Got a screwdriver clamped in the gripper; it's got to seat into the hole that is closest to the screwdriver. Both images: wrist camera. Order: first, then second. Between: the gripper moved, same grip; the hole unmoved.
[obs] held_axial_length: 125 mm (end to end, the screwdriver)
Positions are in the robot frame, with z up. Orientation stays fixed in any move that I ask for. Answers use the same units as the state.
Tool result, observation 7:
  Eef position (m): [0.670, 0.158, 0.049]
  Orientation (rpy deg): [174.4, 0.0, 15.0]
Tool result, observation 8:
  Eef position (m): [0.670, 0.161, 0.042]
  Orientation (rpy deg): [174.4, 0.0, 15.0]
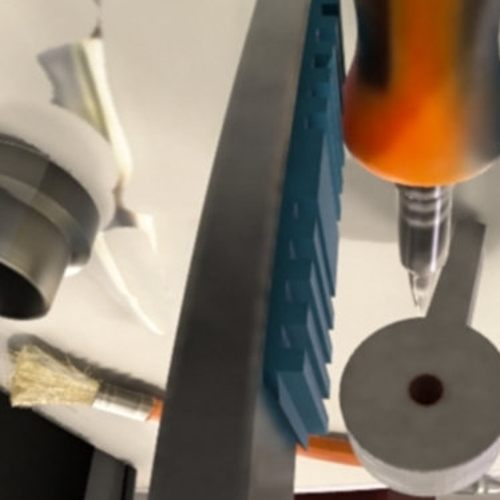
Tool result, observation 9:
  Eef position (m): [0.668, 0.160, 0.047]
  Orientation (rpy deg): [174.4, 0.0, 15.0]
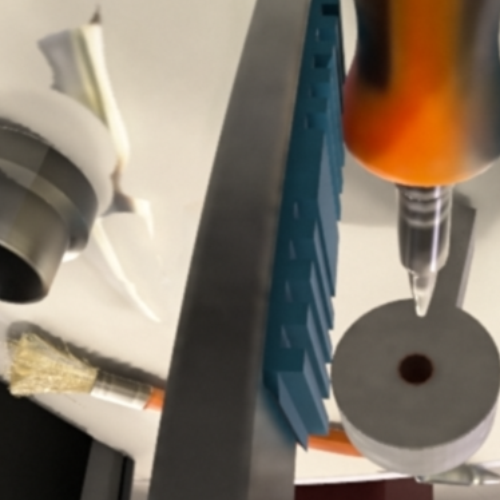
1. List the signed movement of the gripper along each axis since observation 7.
[-0.002, 0.002, -0.002]
